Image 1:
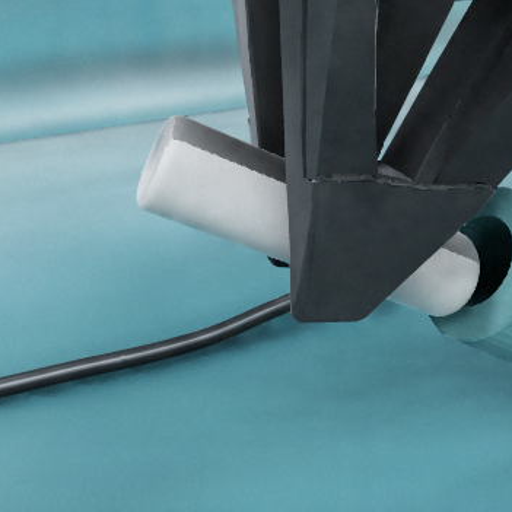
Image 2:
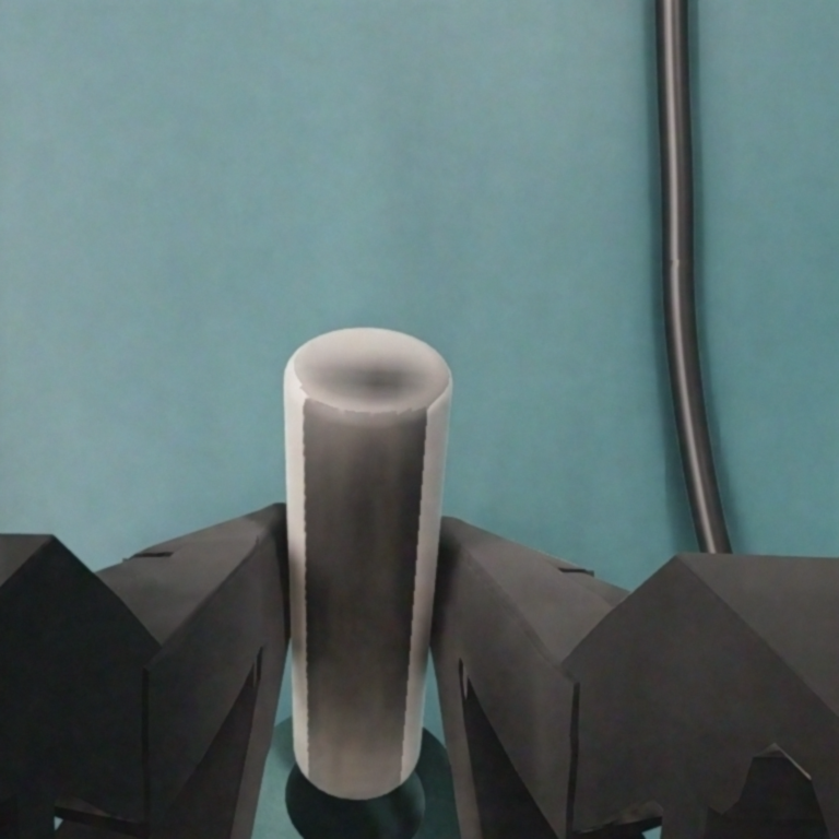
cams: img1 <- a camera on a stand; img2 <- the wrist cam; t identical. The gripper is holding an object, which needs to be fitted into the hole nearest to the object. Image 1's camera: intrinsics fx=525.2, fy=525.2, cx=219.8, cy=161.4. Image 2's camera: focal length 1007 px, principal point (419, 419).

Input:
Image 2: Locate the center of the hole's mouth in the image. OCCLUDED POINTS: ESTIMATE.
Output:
(355, 796)
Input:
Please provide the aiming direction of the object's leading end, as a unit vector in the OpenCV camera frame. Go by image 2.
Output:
[-0.06, 0.82, 0.58]
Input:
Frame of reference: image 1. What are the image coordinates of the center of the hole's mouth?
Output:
(475, 259)
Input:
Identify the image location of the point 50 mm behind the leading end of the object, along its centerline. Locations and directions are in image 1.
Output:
(203, 177)
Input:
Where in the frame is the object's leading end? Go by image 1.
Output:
(449, 275)
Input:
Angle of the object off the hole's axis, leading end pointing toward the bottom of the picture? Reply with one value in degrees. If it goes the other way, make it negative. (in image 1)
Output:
-2
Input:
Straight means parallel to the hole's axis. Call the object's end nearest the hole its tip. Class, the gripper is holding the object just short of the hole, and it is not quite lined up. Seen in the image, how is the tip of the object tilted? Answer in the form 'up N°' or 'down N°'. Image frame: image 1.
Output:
up 2°
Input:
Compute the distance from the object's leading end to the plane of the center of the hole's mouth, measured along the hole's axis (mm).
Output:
2.9 mm
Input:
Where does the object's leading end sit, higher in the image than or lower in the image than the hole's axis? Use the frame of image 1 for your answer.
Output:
lower
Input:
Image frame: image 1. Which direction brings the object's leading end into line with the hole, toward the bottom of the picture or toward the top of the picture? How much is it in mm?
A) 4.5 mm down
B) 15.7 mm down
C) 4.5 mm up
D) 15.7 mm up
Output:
C
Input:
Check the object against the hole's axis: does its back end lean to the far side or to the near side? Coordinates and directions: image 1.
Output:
near side
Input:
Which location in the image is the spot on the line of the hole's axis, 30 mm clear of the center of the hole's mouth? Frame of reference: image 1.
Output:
(332, 195)
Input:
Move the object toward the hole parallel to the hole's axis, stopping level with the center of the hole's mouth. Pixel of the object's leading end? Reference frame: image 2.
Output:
(354, 764)
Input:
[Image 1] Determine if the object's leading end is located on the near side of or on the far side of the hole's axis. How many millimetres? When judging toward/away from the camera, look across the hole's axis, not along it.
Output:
far side, 0.6 mm
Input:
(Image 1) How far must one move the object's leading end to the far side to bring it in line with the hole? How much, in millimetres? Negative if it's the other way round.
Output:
-0.6
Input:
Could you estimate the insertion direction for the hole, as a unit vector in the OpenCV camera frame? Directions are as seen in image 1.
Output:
[0.90, 0.40, 0.15]
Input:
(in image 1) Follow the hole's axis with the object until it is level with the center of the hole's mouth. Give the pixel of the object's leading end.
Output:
(463, 281)
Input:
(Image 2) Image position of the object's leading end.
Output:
(357, 751)
